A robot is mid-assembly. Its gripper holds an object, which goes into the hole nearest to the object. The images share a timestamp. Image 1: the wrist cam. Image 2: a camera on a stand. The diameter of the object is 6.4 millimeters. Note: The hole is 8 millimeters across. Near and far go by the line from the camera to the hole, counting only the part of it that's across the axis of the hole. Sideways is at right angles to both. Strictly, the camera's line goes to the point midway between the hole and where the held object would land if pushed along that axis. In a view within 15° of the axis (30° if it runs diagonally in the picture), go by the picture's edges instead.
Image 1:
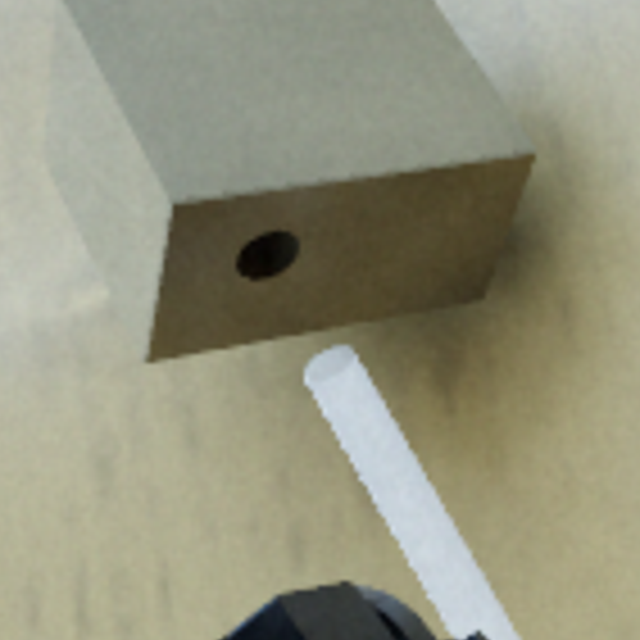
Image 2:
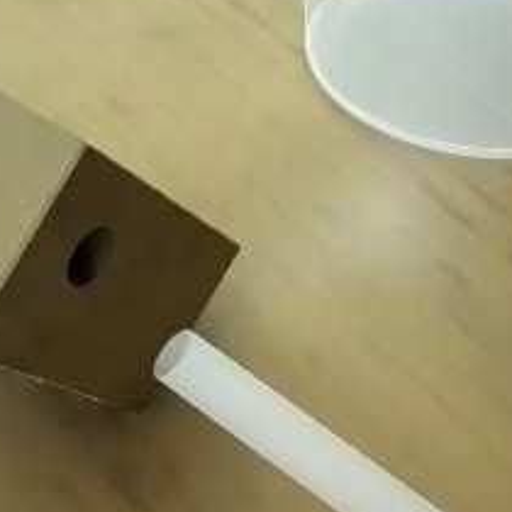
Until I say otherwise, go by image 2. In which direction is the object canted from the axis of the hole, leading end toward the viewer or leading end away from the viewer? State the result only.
toward

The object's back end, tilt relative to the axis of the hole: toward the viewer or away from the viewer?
away

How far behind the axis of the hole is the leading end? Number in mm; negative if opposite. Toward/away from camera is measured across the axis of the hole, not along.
3

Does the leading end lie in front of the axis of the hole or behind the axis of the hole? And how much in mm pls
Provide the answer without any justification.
3 mm behind

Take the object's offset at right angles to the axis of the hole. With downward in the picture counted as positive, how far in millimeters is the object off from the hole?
+4 mm

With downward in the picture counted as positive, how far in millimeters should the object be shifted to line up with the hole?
-4 mm

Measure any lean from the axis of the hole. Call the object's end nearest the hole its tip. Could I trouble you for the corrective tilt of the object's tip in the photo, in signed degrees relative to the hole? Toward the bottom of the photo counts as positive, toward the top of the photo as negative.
+3.3°

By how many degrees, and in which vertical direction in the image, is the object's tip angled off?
3.3° up
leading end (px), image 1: [328, 364]
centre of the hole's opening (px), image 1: [268, 255]
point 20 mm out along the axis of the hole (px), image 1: [336, 379]
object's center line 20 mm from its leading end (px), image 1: [406, 498]
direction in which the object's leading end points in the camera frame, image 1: [-0.49, -0.77, 0.40]
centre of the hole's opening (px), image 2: [91, 256]
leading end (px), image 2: [172, 353]
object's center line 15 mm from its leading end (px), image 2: [275, 428]
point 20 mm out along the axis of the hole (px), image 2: [224, 339]
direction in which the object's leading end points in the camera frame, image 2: [-0.76, -0.50, 0.43]
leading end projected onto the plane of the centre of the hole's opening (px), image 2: [80, 294]
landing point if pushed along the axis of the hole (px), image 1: [281, 279]

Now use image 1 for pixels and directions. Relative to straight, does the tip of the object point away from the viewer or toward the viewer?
toward

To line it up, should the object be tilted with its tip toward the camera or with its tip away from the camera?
Tilt it 4.3° with its tip away from the camera.
